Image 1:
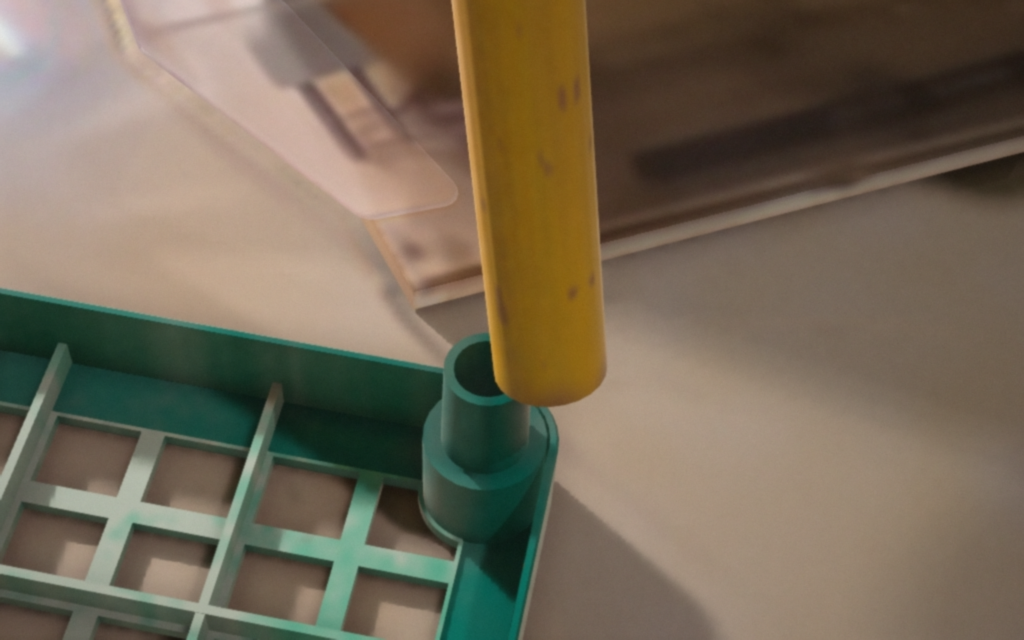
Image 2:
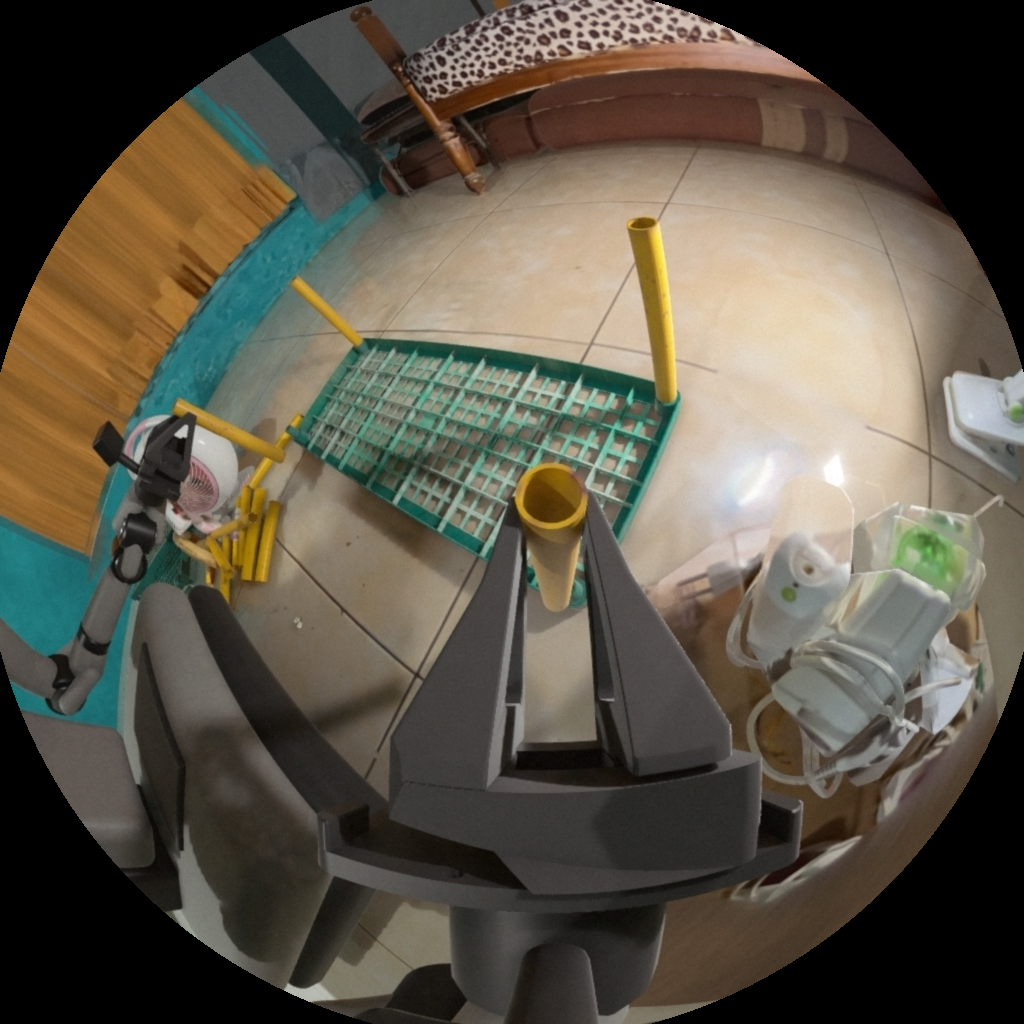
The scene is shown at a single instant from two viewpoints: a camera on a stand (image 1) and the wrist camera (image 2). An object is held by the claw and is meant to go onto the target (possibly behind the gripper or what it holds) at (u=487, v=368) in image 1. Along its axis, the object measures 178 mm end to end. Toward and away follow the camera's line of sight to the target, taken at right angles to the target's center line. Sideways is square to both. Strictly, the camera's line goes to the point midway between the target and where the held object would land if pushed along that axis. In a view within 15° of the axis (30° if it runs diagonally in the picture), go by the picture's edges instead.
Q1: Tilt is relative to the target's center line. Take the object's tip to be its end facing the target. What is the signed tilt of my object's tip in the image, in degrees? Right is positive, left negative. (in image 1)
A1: 7.3°
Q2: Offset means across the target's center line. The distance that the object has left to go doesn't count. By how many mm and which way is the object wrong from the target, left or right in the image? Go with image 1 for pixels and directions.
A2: 11 mm right
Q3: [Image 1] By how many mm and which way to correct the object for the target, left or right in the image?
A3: 11 mm left
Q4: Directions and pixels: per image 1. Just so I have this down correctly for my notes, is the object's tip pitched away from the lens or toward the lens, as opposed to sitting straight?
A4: Toward
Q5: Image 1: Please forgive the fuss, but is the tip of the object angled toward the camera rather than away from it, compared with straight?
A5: Yes
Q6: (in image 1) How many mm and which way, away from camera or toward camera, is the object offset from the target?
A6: 2 mm toward the camera.
